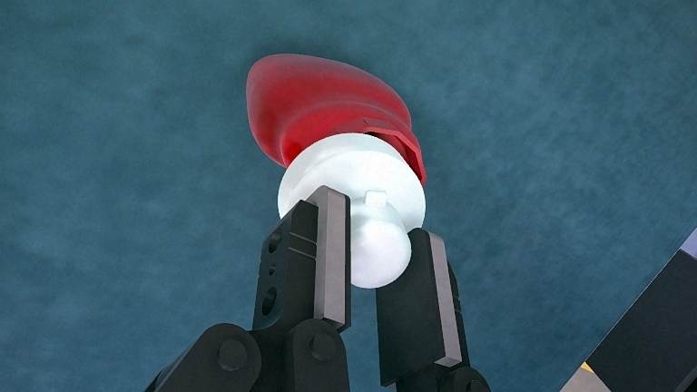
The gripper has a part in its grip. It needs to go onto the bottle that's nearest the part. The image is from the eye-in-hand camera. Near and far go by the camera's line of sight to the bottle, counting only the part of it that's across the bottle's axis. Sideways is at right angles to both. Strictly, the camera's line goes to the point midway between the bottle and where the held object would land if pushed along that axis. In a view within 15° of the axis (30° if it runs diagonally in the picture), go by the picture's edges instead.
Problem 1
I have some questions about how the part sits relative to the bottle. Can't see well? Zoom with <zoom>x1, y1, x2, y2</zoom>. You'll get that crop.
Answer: <zoom>160, 70, 450, 360</zoom>
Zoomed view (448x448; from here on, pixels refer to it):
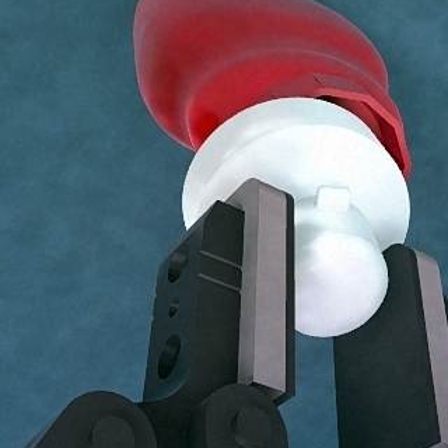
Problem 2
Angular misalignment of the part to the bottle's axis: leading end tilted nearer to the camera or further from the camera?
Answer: Nearer
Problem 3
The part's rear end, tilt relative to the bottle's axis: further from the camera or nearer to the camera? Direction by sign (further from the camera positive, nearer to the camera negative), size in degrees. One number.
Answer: 7
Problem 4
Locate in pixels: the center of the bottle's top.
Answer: (326, 174)
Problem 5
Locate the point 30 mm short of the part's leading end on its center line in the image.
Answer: (326, 276)
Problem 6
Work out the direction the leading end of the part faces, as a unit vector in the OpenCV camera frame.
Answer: [-0.23, -0.46, 0.86]
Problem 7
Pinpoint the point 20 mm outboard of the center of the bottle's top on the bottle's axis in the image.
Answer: (349, 212)
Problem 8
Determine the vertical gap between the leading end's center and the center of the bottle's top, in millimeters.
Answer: 4.1 mm
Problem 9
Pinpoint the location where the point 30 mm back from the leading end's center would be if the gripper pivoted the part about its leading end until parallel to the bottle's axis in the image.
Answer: (318, 261)
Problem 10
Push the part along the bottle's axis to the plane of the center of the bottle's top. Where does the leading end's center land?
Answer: (283, 187)
